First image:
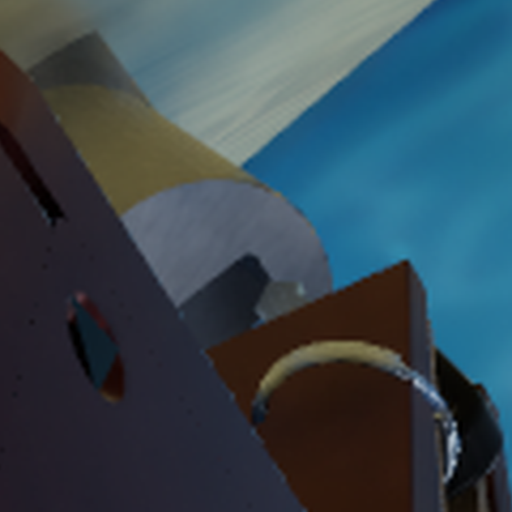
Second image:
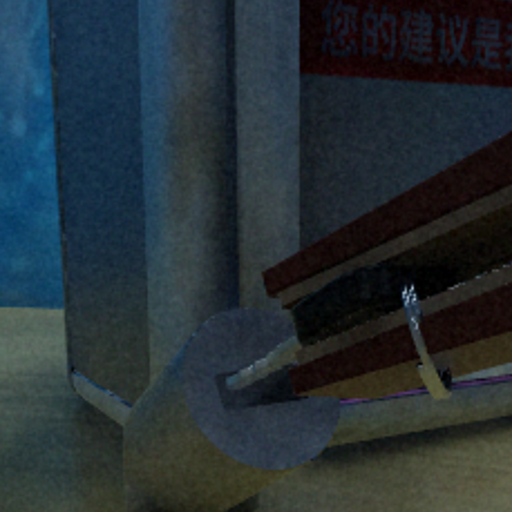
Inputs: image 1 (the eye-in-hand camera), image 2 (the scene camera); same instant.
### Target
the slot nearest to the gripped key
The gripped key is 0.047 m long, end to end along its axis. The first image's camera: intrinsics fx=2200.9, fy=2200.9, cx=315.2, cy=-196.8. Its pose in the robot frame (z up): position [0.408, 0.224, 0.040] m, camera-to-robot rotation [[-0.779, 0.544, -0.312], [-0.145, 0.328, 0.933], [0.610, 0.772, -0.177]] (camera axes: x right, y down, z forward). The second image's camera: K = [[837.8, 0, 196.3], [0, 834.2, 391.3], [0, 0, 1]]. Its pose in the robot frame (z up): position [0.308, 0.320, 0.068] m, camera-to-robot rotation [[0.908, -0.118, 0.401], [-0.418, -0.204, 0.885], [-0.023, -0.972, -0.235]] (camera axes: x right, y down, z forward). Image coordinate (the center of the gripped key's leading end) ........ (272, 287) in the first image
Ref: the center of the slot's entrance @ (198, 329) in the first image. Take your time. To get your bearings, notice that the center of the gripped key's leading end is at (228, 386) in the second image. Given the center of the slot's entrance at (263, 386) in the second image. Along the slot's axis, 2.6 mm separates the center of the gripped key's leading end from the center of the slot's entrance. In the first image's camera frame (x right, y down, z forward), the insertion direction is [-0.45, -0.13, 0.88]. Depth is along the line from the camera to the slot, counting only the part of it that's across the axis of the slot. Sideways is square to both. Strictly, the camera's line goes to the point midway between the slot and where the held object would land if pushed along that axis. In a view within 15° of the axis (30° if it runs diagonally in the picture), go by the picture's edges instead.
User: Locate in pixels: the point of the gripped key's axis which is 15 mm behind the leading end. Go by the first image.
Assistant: (310, 352)
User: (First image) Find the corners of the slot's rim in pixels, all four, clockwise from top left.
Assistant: (109, 359), (252, 248), (283, 299), (143, 410)
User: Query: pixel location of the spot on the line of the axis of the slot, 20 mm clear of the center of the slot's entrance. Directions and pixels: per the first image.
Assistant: (287, 405)
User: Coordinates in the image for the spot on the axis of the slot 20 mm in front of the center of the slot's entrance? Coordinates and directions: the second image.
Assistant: (317, 340)
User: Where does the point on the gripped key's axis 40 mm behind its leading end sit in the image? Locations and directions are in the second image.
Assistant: (403, 292)
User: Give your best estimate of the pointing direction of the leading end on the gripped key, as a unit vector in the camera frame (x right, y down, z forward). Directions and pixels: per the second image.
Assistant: [-0.53, 0.30, 0.79]
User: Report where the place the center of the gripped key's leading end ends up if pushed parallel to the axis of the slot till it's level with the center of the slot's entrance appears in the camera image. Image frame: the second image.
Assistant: (223, 391)
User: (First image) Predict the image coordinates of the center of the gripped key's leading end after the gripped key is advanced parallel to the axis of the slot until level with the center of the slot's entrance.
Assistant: (261, 279)
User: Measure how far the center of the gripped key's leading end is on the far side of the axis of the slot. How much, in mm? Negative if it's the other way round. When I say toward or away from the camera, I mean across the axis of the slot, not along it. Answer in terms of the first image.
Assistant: 2.3
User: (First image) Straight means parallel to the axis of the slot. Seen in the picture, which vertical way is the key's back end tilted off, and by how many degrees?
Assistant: Down, 10°
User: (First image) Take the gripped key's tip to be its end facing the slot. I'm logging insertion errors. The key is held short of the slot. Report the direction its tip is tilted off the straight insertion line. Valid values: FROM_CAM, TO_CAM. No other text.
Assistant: FROM_CAM
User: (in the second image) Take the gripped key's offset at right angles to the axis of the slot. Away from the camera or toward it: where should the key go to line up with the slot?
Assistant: Away from it
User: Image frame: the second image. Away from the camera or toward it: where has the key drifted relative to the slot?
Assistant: Toward it
